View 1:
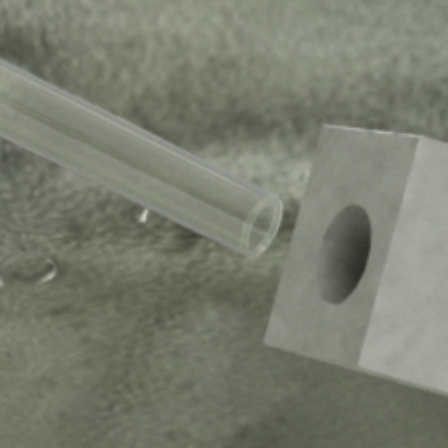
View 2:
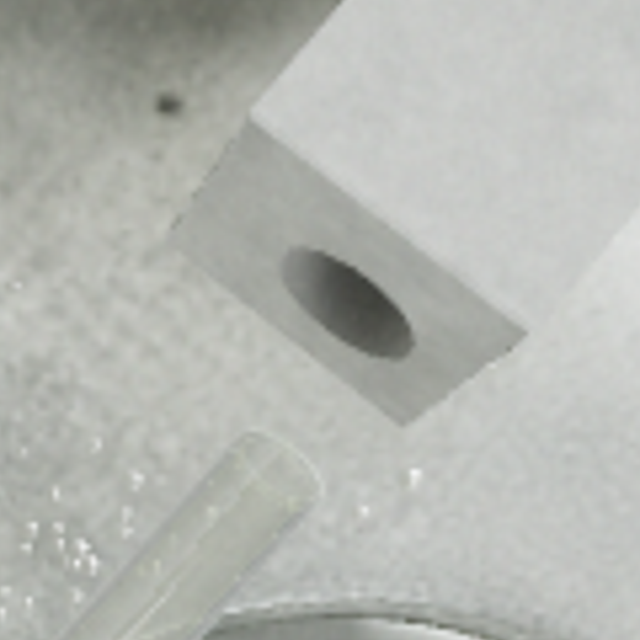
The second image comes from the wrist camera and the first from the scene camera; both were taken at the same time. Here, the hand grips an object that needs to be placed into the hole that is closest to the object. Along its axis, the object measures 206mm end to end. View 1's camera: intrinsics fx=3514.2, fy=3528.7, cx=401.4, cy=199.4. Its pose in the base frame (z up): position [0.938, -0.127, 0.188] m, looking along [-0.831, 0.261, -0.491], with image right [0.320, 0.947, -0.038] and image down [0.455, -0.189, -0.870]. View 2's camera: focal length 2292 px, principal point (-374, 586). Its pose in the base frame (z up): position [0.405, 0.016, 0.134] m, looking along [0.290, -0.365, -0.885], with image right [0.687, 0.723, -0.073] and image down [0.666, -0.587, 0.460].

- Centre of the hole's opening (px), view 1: (343, 254)
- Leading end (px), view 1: (264, 227)
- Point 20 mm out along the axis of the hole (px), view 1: (230, 219)
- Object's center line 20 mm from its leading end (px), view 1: (150, 172)
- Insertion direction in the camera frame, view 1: [0.83, 0.26, 0.49]
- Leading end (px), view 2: (280, 466)
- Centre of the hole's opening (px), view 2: (345, 304)
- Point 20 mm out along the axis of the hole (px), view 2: (216, 459)
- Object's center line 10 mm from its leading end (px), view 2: (216, 539)
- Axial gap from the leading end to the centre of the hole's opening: 16.8 mm
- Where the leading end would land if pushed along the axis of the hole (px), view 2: (387, 336)
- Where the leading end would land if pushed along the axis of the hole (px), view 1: (359, 256)
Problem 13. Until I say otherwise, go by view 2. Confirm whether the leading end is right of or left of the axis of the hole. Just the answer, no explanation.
Right
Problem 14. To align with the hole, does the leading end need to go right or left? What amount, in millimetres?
Left, 5.0 mm
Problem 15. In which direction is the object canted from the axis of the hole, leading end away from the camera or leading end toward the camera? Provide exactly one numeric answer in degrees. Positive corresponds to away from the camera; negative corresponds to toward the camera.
9
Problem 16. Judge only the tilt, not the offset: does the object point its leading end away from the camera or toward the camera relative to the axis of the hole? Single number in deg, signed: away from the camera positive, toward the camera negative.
9
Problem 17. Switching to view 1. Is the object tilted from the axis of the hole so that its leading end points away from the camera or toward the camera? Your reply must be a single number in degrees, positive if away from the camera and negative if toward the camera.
-3
